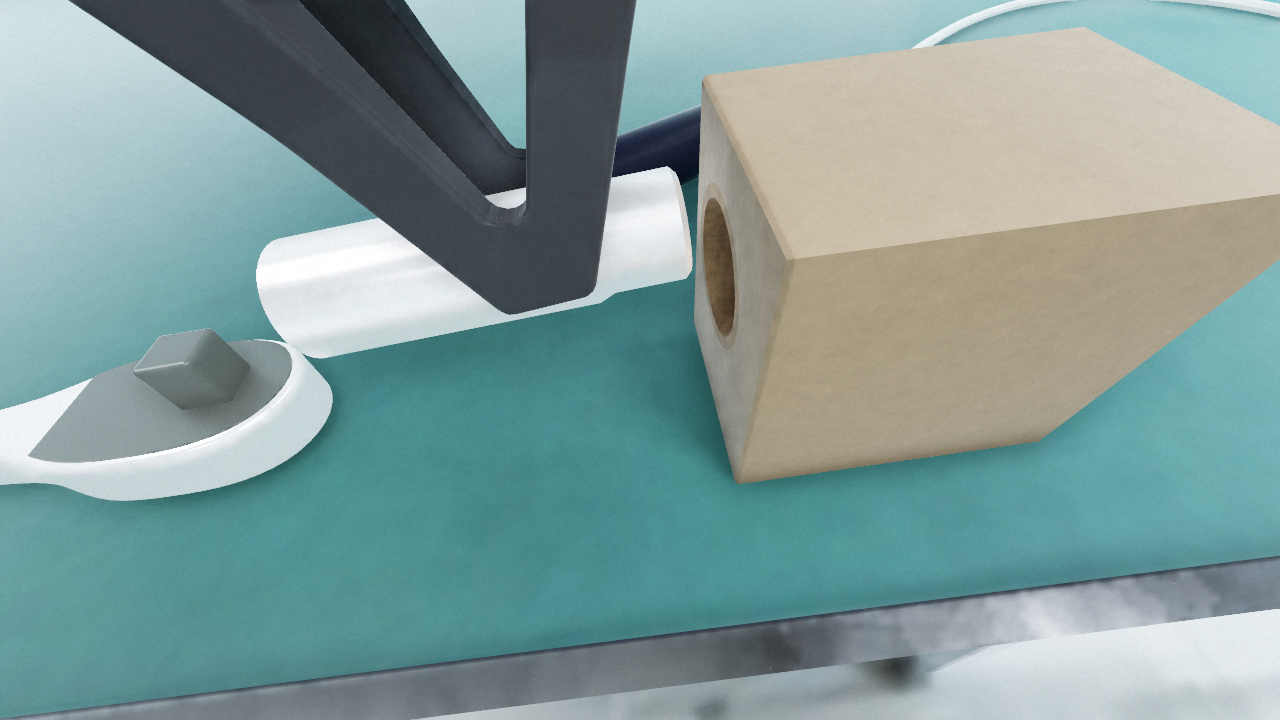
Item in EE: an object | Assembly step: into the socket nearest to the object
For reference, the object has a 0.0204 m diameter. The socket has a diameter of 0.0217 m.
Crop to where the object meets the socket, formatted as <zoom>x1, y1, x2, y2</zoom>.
<zoom>260, 0, 910, 650</zoom>
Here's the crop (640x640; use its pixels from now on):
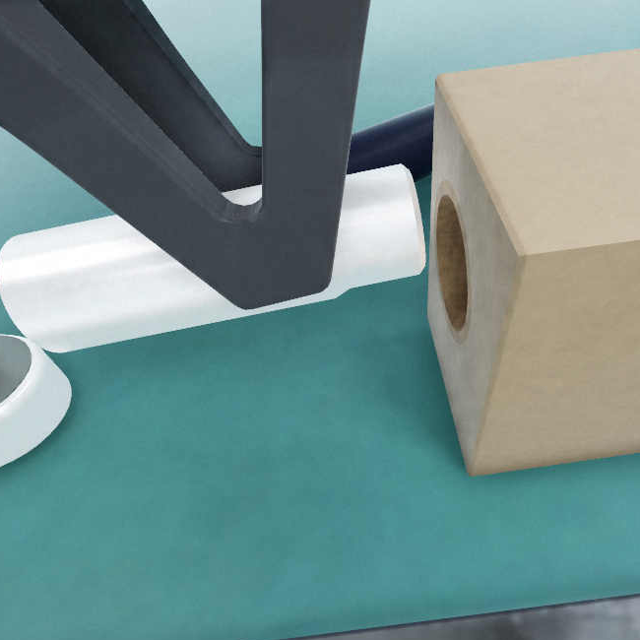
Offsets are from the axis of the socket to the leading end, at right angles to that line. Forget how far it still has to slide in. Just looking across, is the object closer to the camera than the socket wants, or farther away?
farther away
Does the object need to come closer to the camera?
Yes.
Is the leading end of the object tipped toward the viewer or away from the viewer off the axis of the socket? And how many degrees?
1.8° toward
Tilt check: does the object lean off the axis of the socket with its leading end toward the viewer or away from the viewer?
Toward
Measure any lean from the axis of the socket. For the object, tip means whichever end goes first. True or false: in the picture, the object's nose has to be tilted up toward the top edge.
False
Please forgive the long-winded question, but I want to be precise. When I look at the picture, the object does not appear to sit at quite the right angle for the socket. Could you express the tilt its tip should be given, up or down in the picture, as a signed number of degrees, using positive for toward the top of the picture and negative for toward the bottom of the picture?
-3.7°
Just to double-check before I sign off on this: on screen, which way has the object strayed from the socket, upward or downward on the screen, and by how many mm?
Upward, 7.9 mm
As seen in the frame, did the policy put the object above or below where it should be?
Above
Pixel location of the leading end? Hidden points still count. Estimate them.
[415, 219]
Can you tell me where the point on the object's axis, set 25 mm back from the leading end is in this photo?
[270, 249]
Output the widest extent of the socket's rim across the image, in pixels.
138
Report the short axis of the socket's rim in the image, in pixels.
28
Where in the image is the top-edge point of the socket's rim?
[443, 194]
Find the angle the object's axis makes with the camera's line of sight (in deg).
83.6
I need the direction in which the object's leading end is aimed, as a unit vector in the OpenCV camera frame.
[0.98, -0.19, -0.03]
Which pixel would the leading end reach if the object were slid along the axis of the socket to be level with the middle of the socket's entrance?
[439, 216]
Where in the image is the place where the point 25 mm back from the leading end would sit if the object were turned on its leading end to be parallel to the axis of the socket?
[267, 239]
